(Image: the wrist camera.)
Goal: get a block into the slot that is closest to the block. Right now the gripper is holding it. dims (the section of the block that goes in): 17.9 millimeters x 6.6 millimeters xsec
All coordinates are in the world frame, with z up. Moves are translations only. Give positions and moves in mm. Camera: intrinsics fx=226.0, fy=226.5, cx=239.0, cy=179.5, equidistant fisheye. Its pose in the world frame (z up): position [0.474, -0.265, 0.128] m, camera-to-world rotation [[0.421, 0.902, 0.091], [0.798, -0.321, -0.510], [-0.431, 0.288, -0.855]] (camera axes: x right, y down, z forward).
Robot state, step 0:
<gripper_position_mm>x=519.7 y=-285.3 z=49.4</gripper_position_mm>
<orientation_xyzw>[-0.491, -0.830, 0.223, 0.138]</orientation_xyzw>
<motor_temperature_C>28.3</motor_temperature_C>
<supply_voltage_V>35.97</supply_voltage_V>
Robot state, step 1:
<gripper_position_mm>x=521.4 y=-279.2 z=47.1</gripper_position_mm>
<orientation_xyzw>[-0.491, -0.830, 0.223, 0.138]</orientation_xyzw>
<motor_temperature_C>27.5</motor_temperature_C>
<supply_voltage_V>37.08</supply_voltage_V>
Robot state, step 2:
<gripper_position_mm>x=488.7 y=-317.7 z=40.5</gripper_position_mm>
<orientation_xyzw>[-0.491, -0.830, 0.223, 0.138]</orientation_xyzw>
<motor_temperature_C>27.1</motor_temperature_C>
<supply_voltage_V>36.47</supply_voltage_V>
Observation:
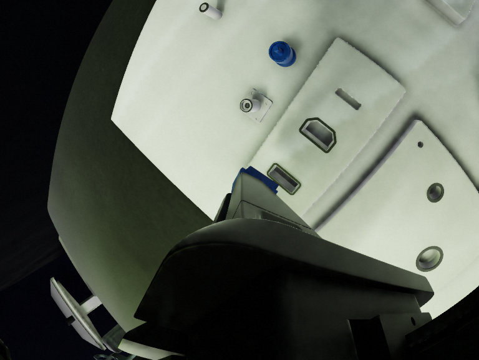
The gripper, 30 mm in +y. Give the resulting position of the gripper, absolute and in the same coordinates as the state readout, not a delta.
x=488.7 y=-287.7 z=40.5

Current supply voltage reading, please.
36.47 V

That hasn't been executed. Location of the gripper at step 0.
x=519.7 y=-285.3 z=49.4

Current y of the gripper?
-317.7
